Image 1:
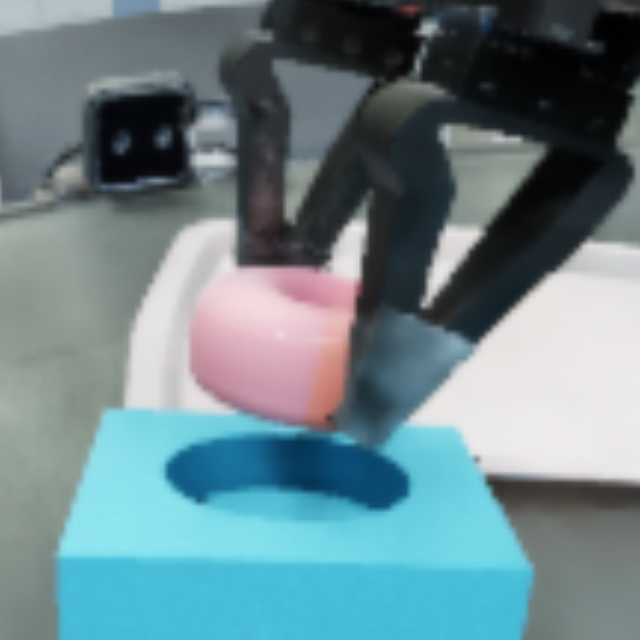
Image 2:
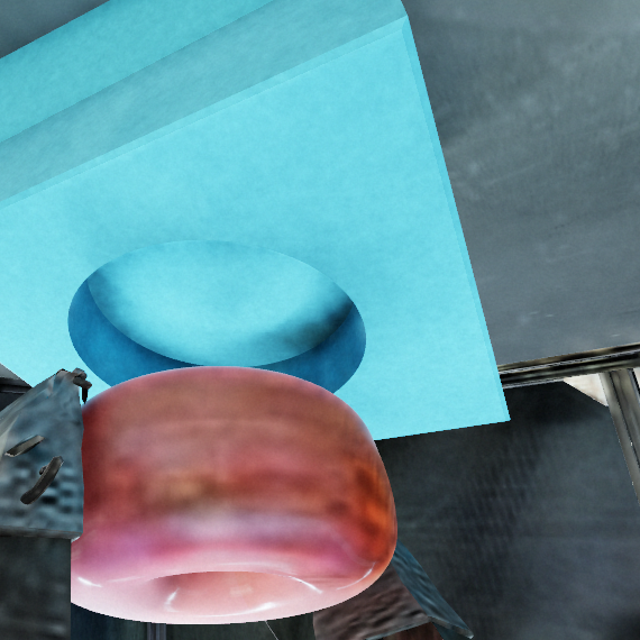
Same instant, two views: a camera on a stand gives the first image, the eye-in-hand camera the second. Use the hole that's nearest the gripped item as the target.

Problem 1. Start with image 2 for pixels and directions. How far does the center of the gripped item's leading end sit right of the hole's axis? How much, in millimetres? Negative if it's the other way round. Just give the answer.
1

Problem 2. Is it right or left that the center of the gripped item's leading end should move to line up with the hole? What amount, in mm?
Left, 1 mm

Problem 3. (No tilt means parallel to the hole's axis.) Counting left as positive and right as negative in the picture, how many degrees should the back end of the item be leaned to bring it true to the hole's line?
6°
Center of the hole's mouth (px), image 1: [288, 473]
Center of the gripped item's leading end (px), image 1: [299, 396]
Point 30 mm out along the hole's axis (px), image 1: [300, 355]
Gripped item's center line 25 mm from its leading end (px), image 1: [322, 297]
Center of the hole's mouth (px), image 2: [214, 348]
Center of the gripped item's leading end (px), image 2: [210, 435]
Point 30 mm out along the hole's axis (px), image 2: [201, 488]
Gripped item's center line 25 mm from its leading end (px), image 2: [215, 586]
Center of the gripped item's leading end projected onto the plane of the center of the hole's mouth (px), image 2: [217, 348]
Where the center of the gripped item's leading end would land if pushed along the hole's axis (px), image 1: [291, 474]

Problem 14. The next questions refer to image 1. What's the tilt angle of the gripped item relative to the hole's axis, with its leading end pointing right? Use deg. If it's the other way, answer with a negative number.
-6
